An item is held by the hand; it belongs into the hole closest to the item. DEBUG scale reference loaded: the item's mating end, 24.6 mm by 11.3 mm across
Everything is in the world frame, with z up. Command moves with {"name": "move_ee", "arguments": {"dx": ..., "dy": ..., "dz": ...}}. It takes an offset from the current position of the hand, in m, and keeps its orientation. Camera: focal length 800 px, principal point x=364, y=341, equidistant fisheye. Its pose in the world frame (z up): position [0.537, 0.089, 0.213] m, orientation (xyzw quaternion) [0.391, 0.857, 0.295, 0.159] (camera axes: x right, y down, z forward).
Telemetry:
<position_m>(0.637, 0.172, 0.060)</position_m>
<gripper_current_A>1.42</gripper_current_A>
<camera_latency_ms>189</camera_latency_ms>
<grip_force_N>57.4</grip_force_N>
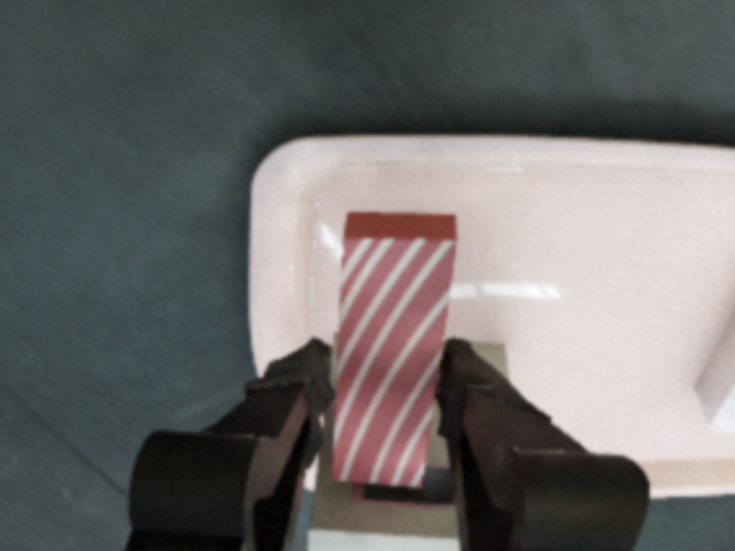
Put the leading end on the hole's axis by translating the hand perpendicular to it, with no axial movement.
{"name": "move_ee", "arguments": {"dx": -0.006, "dy": 0.008, "dz": 0.002}}

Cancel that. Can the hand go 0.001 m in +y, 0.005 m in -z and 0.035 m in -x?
{"name": "move_ee", "arguments": {"dx": -0.035, "dy": 0.001, "dz": -0.005}}
